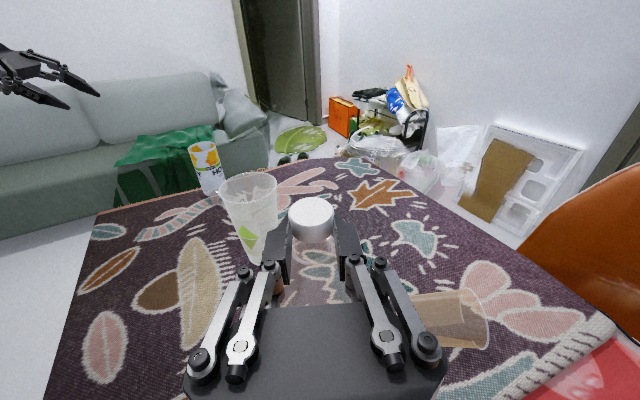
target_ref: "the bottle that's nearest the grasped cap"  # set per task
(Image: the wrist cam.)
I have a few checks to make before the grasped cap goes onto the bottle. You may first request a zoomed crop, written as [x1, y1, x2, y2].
[250, 180, 350, 280]
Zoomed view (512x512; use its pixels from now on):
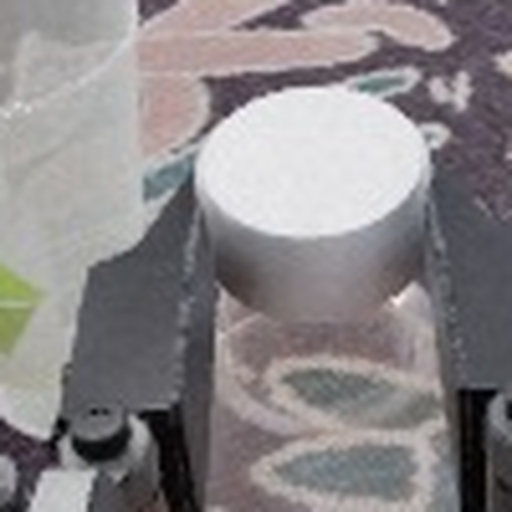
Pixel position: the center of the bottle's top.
(322, 330)
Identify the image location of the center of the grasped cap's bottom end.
(318, 236)
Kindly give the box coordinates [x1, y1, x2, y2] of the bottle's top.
[201, 249, 442, 424]
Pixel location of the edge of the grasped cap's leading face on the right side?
(430, 227)
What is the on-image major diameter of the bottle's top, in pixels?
241 px
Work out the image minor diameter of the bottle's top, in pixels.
175 px
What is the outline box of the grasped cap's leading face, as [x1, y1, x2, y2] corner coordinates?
[206, 160, 430, 322]
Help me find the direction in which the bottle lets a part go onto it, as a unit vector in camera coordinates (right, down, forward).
[0.03, 0.81, 0.59]
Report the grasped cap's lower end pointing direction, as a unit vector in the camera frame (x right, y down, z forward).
[0.04, 0.76, 0.65]
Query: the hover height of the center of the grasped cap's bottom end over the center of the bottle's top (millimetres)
20 mm
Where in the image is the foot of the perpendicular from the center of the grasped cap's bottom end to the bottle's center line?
(315, 235)
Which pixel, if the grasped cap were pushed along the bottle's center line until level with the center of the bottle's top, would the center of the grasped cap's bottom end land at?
(325, 332)
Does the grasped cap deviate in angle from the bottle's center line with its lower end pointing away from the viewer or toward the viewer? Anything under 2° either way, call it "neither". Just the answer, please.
away
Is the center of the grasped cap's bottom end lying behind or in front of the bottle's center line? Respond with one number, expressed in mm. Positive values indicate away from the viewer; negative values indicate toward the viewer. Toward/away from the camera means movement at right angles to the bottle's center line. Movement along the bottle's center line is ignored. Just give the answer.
0
